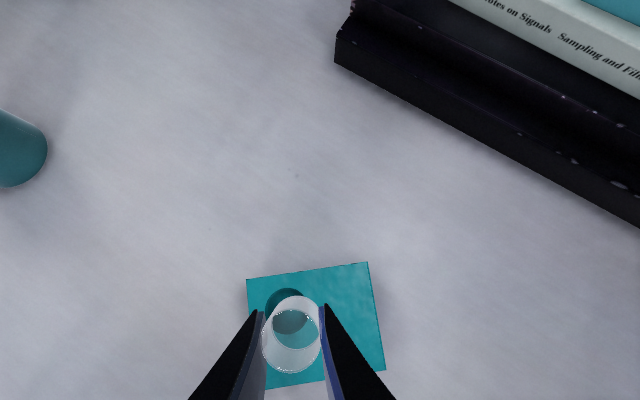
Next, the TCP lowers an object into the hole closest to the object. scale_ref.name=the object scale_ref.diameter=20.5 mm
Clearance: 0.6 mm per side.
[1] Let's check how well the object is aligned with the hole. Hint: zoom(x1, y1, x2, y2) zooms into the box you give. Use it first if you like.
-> zoom(240, 260, 380, 400)
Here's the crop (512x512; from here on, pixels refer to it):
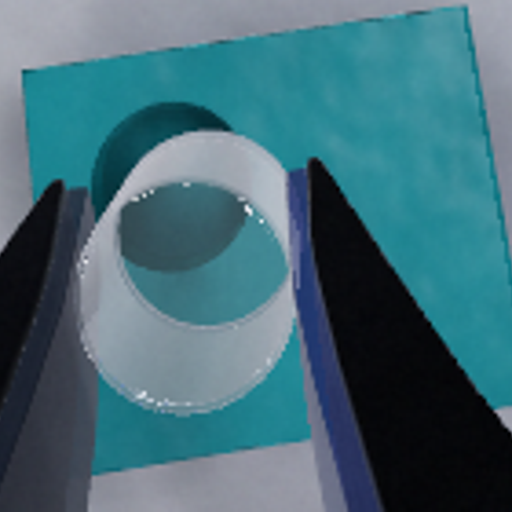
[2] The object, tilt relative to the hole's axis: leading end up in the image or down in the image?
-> up
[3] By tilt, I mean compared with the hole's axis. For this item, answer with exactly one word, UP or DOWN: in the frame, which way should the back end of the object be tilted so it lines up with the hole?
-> UP
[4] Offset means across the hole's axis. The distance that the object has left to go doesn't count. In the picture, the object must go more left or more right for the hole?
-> More left
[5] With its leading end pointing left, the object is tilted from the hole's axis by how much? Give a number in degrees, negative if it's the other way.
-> -1.0
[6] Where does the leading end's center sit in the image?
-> [208, 229]
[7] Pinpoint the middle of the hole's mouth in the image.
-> [171, 185]
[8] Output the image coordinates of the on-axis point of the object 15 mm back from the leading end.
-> [195, 265]
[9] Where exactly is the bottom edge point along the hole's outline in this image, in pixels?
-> [169, 272]
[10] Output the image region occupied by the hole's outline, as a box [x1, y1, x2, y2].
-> [90, 102, 252, 272]
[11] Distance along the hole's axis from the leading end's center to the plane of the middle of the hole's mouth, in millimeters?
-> Can't tell exactly from nearly end-on: about 20 to 37 mm. A look from the side would help.
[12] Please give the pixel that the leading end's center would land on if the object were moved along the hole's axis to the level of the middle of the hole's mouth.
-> [221, 189]
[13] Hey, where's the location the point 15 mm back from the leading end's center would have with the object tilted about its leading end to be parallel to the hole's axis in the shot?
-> [198, 257]
